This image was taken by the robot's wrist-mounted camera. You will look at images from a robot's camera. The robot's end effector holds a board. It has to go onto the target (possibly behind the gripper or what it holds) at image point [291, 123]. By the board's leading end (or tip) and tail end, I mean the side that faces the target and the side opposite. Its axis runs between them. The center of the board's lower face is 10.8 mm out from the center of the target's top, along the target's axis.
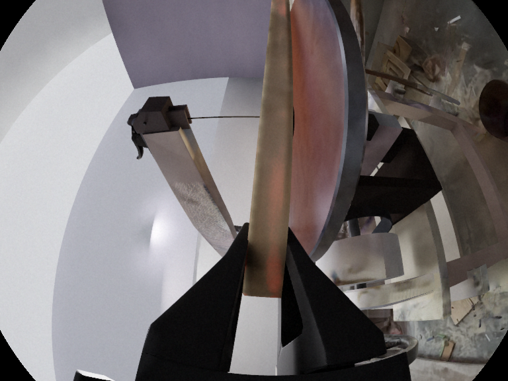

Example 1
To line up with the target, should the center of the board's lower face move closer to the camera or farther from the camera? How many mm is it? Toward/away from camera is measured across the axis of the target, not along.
Can't tell exactly from this view: somewhere between 10 mm closer and 15 mm farther. I'd look again from closer, or from another side.
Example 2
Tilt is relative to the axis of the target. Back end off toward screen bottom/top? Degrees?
Toward screen top, 4.3°
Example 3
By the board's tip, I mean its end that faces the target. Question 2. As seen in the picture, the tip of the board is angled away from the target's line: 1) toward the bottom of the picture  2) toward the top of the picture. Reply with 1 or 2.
1
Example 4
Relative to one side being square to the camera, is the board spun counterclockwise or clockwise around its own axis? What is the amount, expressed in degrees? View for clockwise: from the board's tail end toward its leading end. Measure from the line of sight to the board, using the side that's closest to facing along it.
counterclockwise, 31.9°
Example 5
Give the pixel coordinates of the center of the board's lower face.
[279, 124]
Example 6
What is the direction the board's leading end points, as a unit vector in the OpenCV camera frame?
[1.00, 0.10, 0.00]
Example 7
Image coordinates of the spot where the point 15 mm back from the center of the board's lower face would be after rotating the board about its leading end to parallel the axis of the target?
[262, 124]
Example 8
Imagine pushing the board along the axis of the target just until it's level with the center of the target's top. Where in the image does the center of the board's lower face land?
[291, 125]
